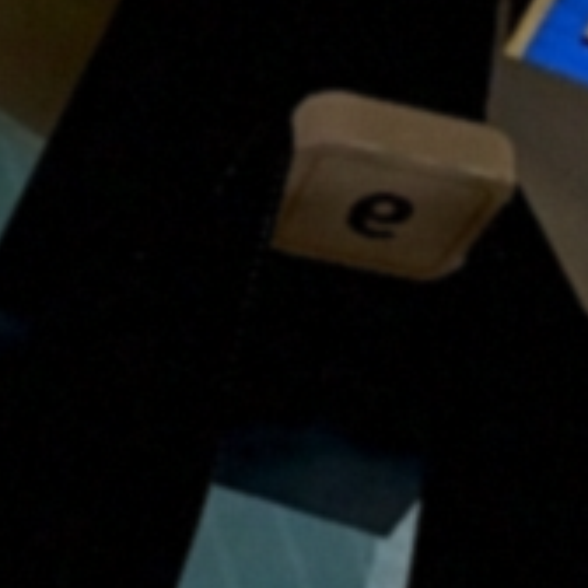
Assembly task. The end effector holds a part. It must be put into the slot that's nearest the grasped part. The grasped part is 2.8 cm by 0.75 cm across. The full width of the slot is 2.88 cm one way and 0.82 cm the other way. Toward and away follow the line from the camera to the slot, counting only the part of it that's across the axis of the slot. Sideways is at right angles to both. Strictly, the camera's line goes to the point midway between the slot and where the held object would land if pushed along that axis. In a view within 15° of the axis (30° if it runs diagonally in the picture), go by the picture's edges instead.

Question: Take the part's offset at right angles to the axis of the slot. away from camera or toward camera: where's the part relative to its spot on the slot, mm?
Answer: away from camera, 1.9 mm

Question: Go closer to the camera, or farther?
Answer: Closer.

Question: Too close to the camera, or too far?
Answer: Too far.

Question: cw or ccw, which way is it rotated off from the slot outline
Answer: ccw

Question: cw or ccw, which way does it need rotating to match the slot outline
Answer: cw

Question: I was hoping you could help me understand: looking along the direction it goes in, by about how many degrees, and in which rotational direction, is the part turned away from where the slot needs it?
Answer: 8° counterclockwise

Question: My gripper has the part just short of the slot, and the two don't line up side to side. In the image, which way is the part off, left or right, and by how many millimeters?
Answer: Right, 1.9 mm

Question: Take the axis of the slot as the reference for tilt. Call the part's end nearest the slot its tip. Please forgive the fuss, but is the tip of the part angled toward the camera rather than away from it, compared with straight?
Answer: No

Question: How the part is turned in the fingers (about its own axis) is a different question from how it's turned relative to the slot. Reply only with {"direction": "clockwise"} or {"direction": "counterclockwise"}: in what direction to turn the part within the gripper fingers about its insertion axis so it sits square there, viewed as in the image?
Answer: {"direction": "clockwise"}

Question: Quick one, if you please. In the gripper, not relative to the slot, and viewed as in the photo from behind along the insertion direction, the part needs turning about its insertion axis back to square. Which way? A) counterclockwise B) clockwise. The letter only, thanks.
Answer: B
